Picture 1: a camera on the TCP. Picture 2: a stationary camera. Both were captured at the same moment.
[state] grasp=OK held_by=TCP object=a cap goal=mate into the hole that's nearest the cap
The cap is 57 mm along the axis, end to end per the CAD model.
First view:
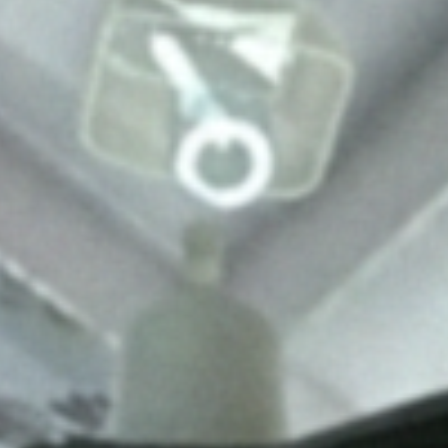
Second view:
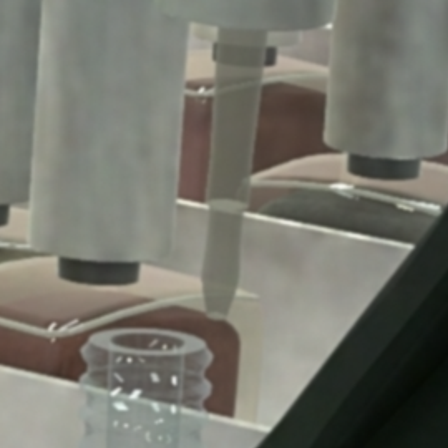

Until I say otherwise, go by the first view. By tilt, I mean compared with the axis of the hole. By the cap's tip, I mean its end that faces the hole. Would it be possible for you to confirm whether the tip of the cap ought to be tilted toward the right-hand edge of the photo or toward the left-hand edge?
It ought to be tilted toward the left-hand edge.
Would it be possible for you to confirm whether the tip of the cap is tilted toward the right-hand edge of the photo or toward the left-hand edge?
It is tilted toward the right-hand edge.
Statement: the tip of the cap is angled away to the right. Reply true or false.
true
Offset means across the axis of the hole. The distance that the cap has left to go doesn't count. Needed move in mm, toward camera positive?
5.4 mm
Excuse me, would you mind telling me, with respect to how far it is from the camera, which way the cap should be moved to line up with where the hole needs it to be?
Nearer the camera
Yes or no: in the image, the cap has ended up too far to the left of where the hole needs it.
Yes
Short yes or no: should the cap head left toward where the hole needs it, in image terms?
No
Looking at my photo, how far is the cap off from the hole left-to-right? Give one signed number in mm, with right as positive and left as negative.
-2.9 mm
